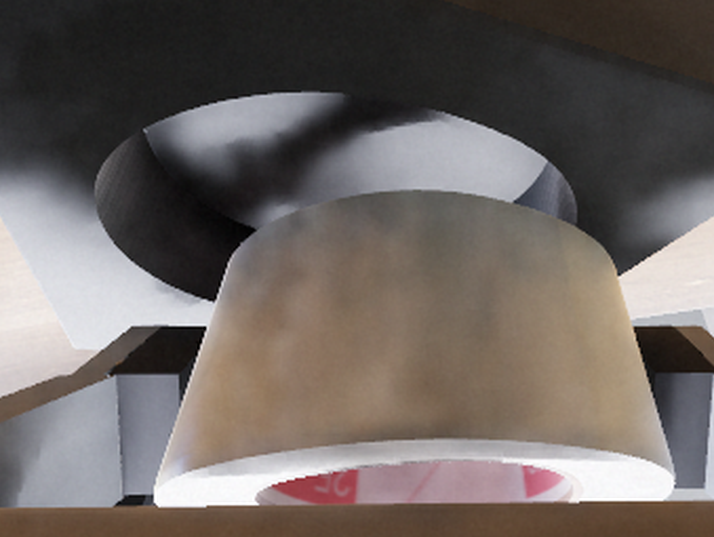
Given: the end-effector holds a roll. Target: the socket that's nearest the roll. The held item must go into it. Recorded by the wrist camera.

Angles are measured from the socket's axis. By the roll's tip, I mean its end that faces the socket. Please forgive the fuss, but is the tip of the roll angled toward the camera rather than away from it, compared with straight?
No

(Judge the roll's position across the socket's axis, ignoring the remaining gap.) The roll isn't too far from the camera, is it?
Yes, it is.

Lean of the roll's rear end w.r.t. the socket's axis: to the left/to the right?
Left

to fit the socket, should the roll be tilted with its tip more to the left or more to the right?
left

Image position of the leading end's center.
(422, 309)

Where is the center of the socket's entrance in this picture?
(350, 247)

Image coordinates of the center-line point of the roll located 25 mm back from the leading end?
(421, 476)

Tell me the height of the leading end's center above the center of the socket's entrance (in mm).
4 mm

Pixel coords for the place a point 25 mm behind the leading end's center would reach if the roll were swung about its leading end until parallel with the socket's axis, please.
(424, 479)

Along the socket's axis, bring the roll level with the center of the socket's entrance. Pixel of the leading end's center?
(422, 285)

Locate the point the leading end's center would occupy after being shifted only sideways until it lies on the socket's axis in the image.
(348, 273)
